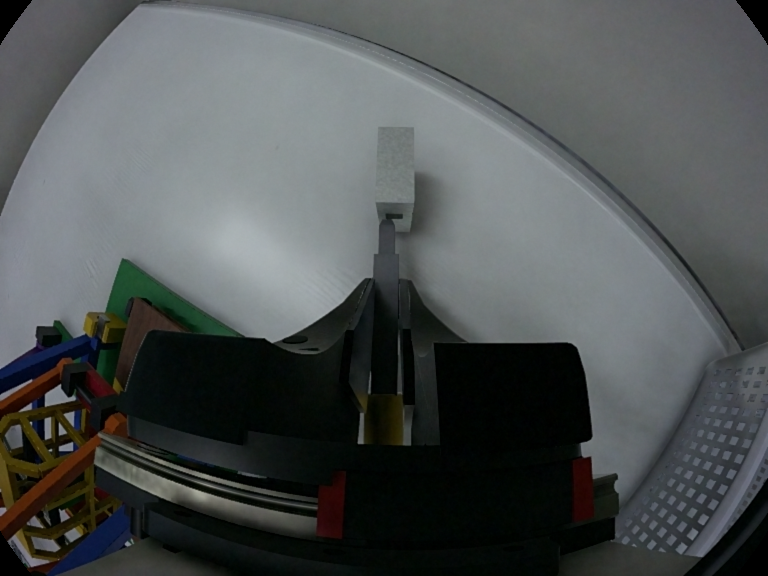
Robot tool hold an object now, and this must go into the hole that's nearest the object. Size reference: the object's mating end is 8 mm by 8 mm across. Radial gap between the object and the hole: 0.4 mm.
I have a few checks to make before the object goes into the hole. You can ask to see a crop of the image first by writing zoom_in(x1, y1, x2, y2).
zoom_in(340, 180, 440, 280)
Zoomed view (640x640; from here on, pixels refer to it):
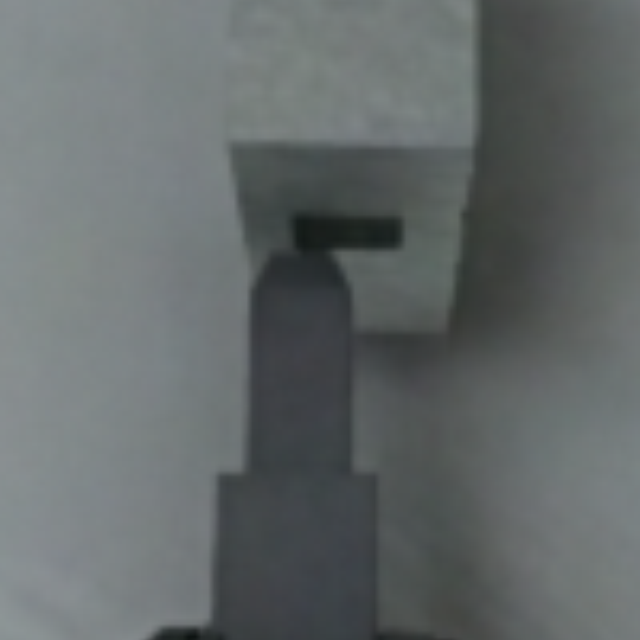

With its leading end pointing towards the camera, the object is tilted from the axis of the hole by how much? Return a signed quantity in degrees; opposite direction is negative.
-9

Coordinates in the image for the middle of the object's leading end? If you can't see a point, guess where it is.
[303, 264]

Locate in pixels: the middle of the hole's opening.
[346, 233]

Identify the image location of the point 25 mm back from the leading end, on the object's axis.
[299, 558]

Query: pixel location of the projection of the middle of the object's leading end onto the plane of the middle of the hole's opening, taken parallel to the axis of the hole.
[304, 243]

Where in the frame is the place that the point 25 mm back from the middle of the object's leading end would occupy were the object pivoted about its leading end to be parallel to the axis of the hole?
[294, 570]
